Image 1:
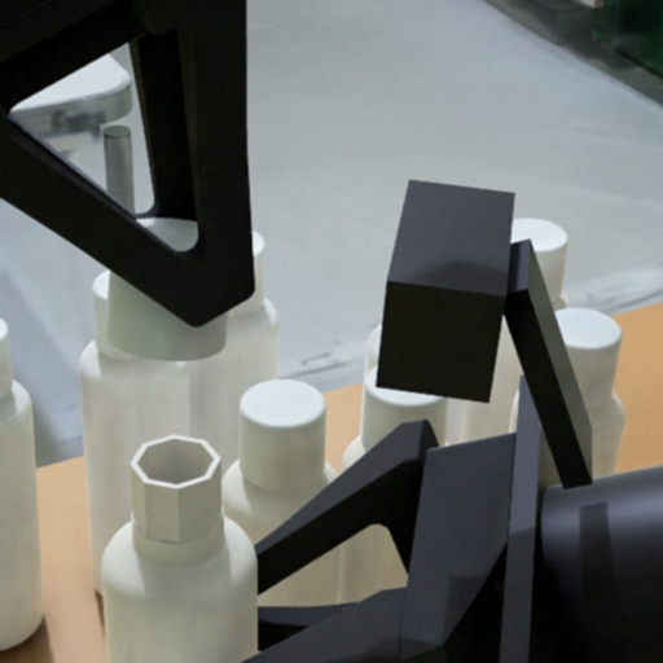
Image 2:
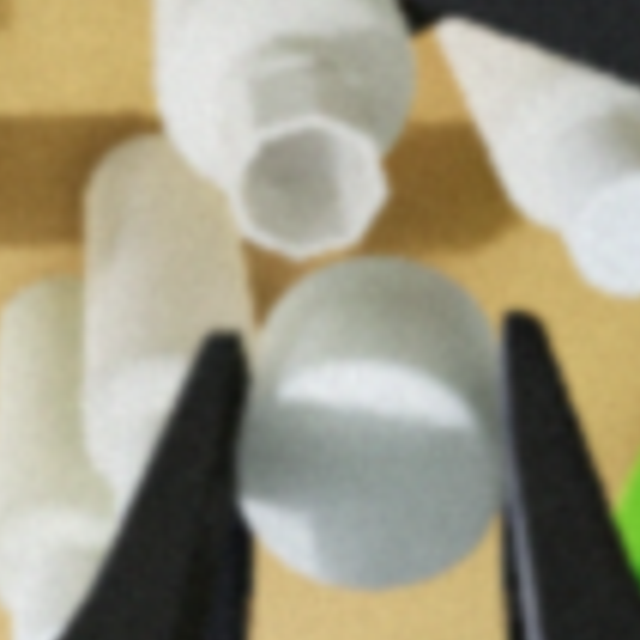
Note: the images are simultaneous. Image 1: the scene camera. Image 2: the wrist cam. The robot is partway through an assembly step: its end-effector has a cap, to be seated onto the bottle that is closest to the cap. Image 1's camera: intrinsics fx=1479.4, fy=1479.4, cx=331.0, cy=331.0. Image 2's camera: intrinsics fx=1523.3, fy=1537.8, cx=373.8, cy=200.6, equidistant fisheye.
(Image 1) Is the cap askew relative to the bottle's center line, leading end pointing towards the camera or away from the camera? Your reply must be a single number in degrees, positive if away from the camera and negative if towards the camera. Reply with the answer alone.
-12
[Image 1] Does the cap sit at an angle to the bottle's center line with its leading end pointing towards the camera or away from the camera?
towards
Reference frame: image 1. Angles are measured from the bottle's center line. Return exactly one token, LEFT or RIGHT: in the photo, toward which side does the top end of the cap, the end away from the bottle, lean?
RIGHT
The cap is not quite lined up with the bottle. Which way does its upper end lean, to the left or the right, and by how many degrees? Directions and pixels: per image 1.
To the right, 6°
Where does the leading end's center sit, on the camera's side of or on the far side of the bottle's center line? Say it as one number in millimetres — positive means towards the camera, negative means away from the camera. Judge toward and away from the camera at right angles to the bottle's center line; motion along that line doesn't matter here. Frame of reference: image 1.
3.9
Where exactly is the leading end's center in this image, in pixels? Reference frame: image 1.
(165, 339)
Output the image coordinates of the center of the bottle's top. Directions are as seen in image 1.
(175, 461)
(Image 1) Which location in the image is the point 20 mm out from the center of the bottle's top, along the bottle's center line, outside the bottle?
(173, 386)
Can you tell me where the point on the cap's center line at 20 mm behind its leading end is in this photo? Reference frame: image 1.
(172, 247)
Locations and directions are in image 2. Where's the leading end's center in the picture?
(378, 366)
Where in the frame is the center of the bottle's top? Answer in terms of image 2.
(307, 188)
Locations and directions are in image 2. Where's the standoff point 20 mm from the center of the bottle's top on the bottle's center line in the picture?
(326, 276)
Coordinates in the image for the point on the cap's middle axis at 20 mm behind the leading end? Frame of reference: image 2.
(370, 469)
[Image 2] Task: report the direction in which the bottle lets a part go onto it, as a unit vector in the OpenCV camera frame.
[-0.14, -0.49, 0.86]
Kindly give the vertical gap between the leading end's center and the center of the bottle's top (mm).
34.7 mm
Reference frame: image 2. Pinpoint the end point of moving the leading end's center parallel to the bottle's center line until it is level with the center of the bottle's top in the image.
(338, 200)
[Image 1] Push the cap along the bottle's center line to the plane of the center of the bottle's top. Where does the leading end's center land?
(170, 472)
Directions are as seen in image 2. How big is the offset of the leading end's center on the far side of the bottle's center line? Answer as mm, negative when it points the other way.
2.6
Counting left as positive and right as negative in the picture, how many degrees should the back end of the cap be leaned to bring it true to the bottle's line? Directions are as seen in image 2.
-9°
